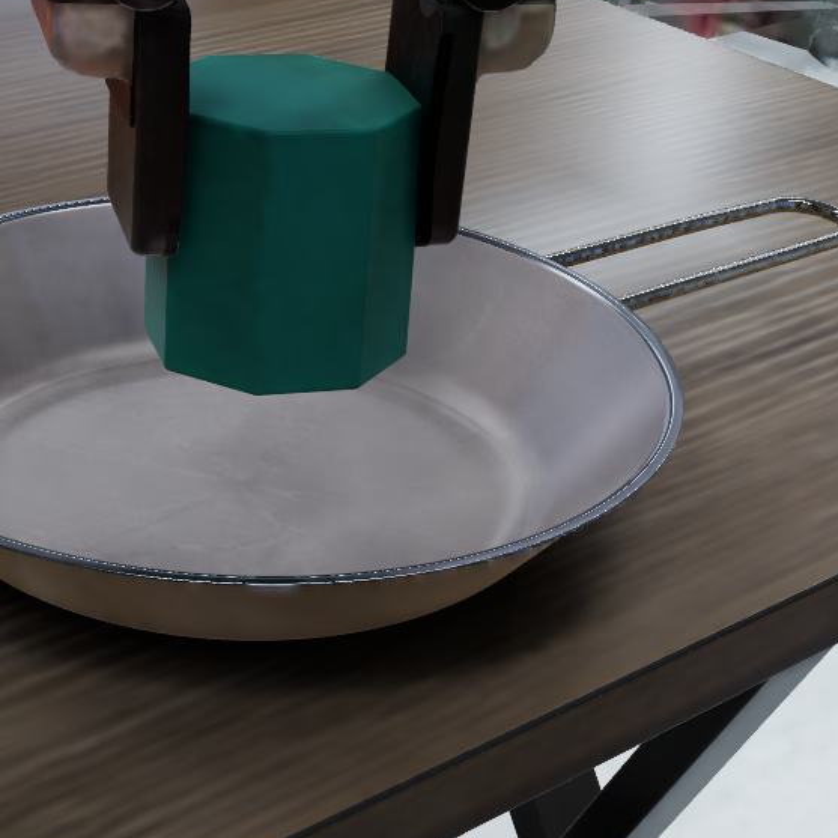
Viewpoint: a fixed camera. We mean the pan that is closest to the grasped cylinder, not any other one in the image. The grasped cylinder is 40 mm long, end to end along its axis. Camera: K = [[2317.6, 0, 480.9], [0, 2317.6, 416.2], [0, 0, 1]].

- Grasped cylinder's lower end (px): (274,343)
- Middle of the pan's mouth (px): (248,357)
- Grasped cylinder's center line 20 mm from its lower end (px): (281,219)
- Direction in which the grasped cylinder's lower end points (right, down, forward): [-0.08, 0.90, 0.42]
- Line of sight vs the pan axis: 65 deg
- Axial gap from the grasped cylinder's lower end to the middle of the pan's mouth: 6.3 mm
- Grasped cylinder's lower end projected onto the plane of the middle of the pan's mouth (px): (273,381)

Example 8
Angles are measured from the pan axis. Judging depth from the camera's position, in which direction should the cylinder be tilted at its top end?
Toward the camera's position

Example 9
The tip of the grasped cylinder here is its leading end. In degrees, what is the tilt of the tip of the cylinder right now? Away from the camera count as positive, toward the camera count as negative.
-2°

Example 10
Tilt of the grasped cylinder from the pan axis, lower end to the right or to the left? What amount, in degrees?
0 deg

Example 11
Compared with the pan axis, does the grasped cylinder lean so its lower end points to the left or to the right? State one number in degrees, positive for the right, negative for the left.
0

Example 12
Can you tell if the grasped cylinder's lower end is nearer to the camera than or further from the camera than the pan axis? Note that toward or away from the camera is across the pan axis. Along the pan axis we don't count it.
Nearer

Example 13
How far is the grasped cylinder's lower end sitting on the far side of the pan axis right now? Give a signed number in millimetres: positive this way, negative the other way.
-7.9
